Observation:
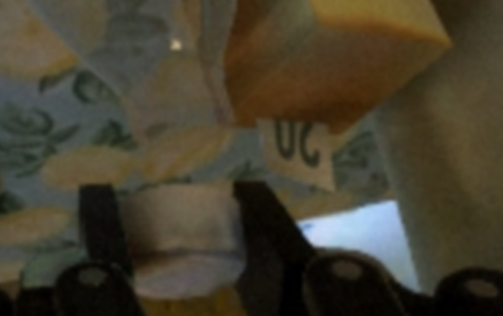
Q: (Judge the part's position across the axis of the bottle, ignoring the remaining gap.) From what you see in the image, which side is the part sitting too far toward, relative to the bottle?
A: The left

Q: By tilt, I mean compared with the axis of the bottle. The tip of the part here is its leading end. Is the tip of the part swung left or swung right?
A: It's swung right.

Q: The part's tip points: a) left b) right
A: b

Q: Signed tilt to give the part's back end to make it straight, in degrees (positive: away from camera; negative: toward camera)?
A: +5°

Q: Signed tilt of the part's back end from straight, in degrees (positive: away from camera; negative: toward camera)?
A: -5°

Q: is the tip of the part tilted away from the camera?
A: yes
